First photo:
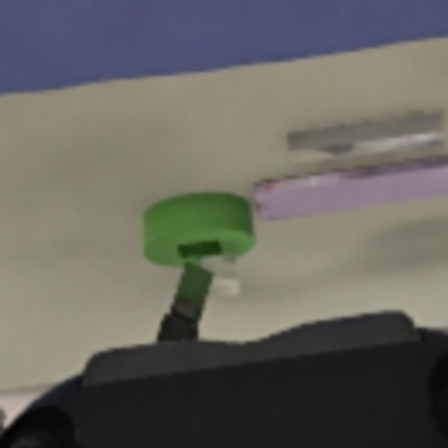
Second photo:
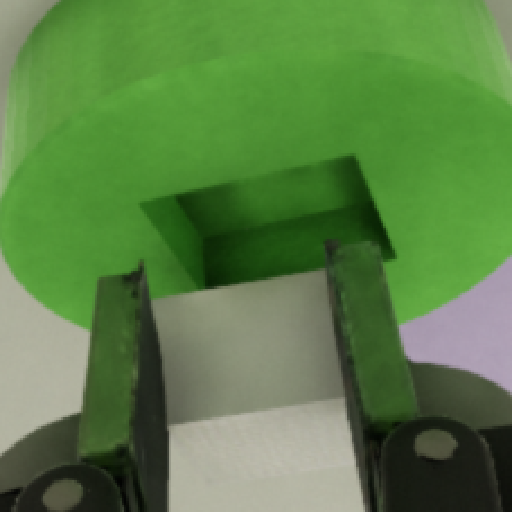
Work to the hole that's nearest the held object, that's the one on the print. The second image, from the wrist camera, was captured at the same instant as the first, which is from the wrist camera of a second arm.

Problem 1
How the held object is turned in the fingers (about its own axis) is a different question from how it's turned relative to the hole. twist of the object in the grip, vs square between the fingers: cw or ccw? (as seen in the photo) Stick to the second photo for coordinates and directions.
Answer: ccw
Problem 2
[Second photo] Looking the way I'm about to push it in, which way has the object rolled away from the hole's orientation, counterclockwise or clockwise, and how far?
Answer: Clockwise, 3°.
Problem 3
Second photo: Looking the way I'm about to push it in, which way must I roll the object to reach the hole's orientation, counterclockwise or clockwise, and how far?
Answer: Counterclockwise, 3°.
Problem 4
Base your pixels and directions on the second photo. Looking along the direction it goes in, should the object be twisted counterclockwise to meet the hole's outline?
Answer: Yes.
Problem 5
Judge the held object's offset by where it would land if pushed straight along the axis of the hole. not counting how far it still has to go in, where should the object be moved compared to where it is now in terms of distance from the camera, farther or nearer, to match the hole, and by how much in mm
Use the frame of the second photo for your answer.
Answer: nearer, 13.9 mm
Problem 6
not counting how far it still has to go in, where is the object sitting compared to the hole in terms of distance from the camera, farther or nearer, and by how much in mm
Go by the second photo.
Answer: farther, 13.9 mm
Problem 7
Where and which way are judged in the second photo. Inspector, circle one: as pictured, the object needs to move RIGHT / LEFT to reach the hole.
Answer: Right
